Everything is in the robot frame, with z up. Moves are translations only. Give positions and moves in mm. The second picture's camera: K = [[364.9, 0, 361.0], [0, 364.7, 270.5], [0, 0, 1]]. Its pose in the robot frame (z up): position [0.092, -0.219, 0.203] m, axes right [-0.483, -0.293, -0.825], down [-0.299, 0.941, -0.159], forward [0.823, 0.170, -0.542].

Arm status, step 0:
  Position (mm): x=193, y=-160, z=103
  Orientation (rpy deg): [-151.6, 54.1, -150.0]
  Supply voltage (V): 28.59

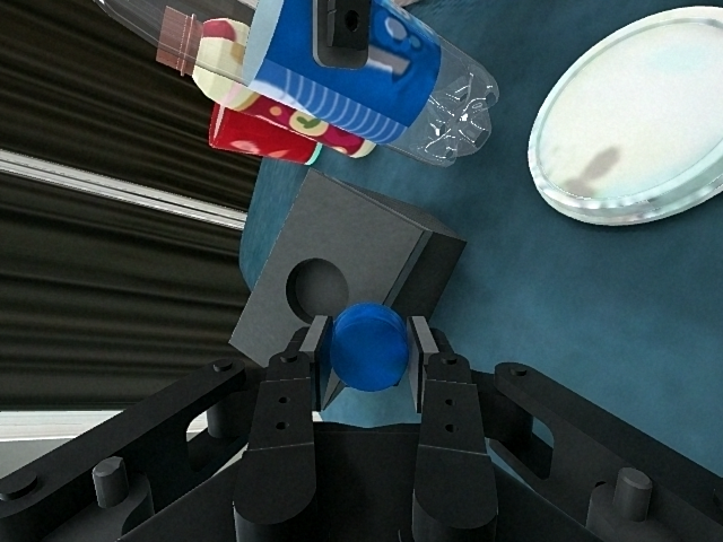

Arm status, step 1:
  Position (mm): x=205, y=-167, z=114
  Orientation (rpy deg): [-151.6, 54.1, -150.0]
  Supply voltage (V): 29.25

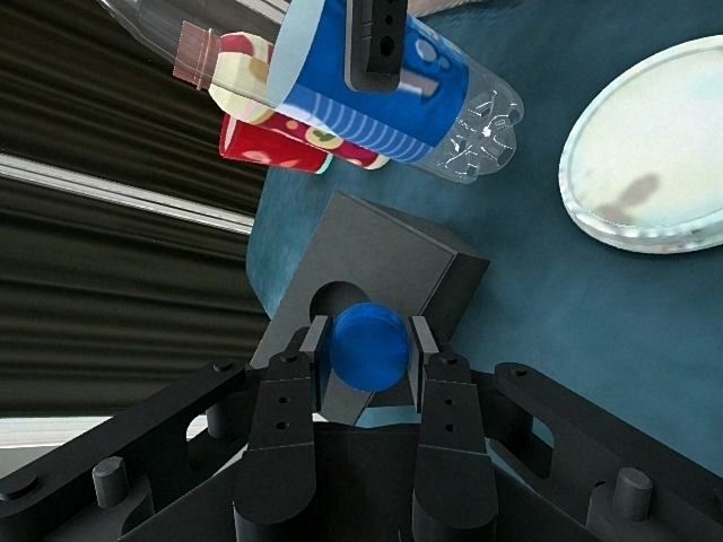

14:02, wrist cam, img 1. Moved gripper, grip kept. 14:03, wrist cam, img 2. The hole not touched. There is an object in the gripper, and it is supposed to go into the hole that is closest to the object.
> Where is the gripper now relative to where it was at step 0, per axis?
x=12, y=-7, z=11
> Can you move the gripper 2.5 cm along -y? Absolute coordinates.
x=205, y=-192, z=114
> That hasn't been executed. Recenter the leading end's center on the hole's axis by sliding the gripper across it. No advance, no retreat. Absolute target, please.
x=221, y=-165, z=128
